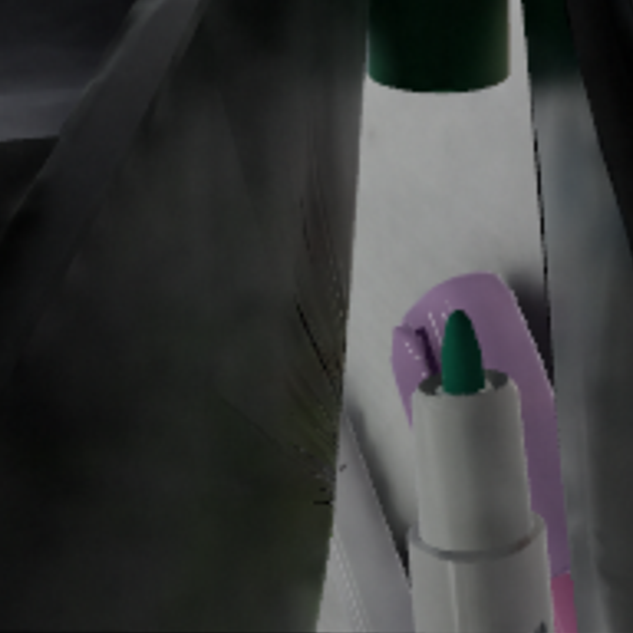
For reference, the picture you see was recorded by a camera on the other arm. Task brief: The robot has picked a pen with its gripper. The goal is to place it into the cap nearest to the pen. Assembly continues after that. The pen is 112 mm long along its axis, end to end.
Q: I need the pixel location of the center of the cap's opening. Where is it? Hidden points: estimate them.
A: (438, 80)

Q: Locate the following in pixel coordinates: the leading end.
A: (457, 309)

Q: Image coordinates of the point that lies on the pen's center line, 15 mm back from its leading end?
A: (473, 491)

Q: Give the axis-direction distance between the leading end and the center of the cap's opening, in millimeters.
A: 20.8

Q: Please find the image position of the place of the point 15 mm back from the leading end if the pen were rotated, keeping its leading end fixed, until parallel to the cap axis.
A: (457, 488)

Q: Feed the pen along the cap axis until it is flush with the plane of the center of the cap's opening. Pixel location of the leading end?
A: (457, 66)

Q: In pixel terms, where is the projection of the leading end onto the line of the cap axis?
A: (438, 335)

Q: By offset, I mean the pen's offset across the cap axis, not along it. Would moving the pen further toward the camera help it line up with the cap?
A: Yes

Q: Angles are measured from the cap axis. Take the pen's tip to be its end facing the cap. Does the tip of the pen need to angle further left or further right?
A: Further right

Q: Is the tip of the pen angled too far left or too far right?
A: Too far left

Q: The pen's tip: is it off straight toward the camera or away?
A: Away, by 3°.
